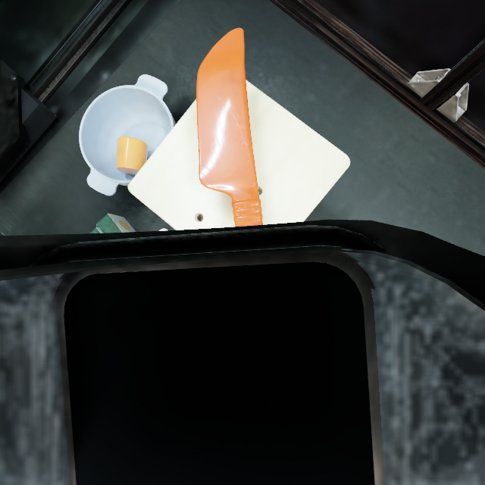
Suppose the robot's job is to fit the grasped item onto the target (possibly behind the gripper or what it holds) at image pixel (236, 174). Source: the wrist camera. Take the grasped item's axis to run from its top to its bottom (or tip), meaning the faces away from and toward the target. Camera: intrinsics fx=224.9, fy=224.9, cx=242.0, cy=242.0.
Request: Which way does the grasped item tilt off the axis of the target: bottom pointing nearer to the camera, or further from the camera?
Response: Further
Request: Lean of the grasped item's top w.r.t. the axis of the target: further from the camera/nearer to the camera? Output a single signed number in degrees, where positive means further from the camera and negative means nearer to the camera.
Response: -4
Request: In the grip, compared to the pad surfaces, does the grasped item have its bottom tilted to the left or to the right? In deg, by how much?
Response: Left, 3°
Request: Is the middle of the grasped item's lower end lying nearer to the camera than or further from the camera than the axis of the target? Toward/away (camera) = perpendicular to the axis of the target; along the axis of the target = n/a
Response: Nearer
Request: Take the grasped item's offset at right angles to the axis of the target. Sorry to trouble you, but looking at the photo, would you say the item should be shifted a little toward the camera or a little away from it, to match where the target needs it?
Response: away
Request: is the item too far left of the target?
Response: no
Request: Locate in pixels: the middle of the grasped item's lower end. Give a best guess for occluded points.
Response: (243, 171)
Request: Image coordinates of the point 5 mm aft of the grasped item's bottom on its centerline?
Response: (243, 169)
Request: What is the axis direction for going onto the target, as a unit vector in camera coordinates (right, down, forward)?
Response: [0.06, 0.03, 1.00]
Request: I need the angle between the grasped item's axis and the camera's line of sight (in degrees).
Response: 15°
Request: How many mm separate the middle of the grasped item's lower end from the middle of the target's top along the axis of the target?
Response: Hard to tell at this size: probably 17 to 40 mm. A closer look would help.
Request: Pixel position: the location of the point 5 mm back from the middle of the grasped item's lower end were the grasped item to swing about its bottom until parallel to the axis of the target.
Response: (243, 168)
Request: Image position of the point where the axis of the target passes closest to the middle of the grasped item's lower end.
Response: (231, 158)
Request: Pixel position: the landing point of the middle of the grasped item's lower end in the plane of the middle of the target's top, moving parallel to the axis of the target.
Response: (246, 184)
